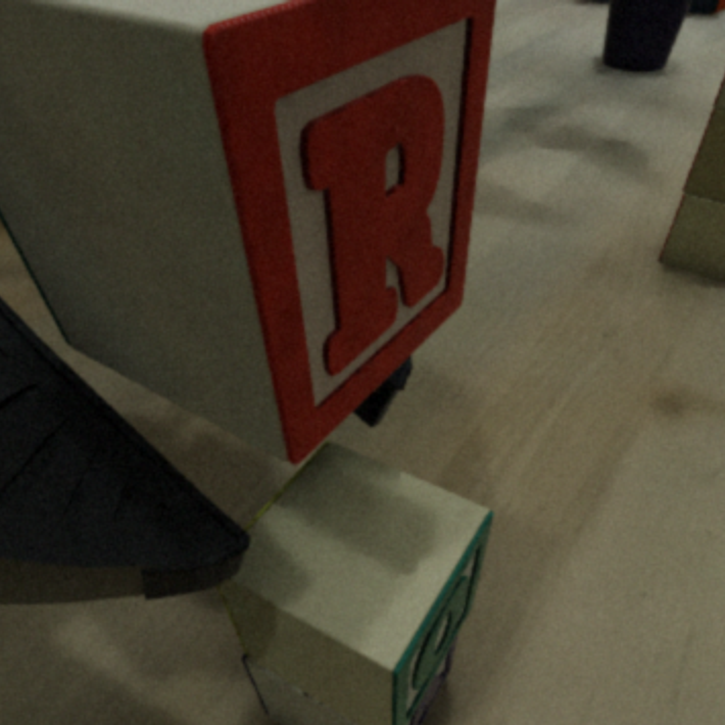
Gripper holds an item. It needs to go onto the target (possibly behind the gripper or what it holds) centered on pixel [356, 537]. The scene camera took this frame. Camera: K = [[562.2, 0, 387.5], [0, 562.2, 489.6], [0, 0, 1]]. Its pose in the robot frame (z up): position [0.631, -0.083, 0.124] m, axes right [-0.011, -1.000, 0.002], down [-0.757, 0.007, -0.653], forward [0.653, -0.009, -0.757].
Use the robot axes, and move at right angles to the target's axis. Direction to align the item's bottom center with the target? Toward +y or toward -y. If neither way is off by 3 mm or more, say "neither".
-y

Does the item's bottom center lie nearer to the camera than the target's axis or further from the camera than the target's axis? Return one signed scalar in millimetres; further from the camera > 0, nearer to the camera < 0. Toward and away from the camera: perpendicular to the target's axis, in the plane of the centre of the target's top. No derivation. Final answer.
+6.5

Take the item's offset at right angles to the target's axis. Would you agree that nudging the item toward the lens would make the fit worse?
No

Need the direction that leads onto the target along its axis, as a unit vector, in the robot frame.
[0.00, 0.00, -1.00]

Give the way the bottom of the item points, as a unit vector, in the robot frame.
[0.03, -0.01, -1.00]

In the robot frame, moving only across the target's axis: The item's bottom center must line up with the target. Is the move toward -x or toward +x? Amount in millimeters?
-x, 5.4 mm

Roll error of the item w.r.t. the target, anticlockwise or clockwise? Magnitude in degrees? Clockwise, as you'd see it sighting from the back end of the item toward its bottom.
Clockwise, 3 degrees

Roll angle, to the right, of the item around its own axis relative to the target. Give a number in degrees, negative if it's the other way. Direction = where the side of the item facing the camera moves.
-3

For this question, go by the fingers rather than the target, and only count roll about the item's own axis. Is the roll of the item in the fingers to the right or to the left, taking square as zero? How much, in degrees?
Left, 1 degree

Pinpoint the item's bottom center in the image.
[273, 325]

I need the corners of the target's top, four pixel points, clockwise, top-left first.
[327, 437], [496, 510], [397, 676], [205, 566]

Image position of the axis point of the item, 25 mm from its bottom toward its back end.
[217, 28]

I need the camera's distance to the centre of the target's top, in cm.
8.0 cm

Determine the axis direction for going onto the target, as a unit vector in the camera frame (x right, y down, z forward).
[0.00, 0.65, 0.76]

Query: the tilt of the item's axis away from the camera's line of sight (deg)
56 degrees

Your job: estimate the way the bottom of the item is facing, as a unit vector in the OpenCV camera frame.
[0.00, 0.63, 0.77]

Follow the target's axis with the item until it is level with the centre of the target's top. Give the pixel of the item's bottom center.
[305, 508]

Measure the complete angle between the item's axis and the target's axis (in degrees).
2 degrees
